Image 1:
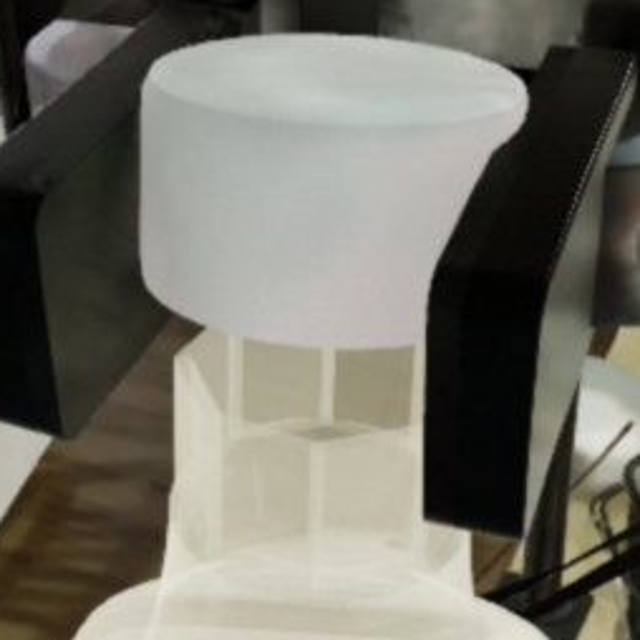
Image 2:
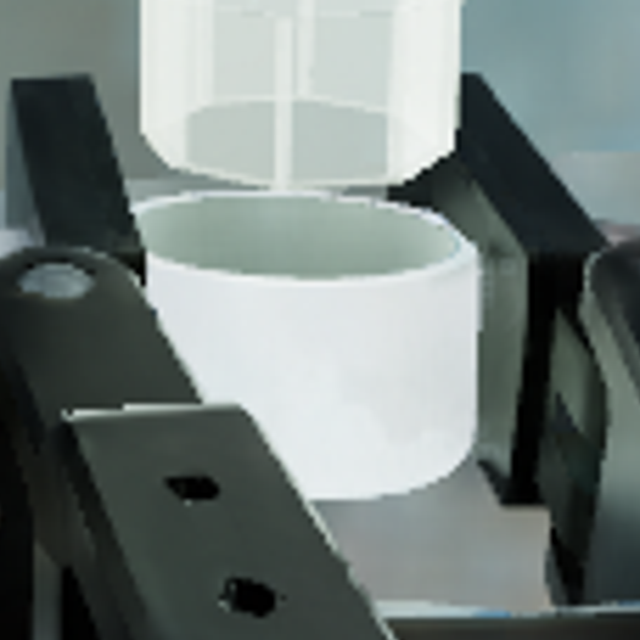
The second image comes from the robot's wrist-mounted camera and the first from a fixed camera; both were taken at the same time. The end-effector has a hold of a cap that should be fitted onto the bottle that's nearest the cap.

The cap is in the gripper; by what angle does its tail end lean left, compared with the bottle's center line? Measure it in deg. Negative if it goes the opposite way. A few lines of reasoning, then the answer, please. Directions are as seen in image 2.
Leading end at [286, 233]
10 mm back along its center line: [284, 352]
If it were straight, that would be at [283, 347]
The difference has a component of 1.0 px right
At about 12.4 px/mm, that's 1.0 / 12.4 = 0.1 mm
Its tail end leans asin(0.1 / 10) = 1° that way, so its leading end points left
Answer: -1
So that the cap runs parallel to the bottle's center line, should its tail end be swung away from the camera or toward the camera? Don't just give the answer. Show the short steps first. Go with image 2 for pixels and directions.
Leading end at [286, 233]
10 mm back along its center line: [284, 352]
If it were straight, that would be at [283, 347]
The difference has a component of 6.1 px toward the camera
At about 5.17 px/mm, that's 6.1 / 5.17 = 1.2 mm
Its tail end leans asin(1.2 / 10) = 7° that way, so its leading end points away from the camera
Answer: away
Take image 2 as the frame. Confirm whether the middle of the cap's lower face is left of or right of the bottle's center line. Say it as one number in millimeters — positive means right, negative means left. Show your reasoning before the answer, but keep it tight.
Leading end at [286, 233], bottle at [293, 138]
Gap along the axis ≈ 7.4 mm
Pushed straight on, it lands at [288, 147]
Its miss has a component of 4.8 px left
Scale that way ≈ 12.6 px/mm
Offset = 4.8 / 12.6 = 0.4 mm
Answer: -0.4
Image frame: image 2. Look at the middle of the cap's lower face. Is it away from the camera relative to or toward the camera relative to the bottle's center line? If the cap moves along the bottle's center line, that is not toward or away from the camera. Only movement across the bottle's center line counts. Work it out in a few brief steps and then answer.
Leading end at [286, 233], bottle at [293, 138]
Gap along the axis ≈ 7.4 mm
Pushed straight on, it lands at [288, 147]
Its miss has a component of 9.0 px toward the camera
Scale that way ≈ 3.94 px/mm
Offset = 9.0 / 3.94 = 2.3 mm
Answer: toward
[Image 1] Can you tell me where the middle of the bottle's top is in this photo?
[325, 365]
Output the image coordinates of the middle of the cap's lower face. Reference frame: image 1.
[326, 273]
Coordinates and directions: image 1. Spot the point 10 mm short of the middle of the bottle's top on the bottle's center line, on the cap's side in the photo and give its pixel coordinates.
[328, 258]
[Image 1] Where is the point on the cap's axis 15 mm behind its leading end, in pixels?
[336, 95]
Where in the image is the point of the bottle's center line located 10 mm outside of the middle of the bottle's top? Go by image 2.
[290, 253]
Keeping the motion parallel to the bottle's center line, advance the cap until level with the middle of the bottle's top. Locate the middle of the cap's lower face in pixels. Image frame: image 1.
[323, 351]
